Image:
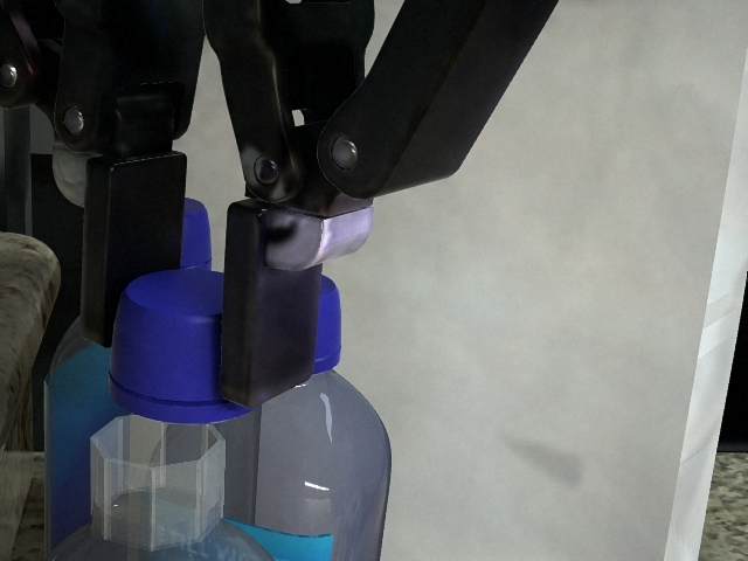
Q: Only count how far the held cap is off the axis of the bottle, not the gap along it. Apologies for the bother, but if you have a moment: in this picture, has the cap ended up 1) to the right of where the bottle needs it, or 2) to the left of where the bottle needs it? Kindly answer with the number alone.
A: 1

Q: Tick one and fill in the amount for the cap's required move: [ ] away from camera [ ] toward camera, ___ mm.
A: Toward camera, 4.8 mm

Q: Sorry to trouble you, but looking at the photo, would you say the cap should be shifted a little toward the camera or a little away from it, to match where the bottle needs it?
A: toward
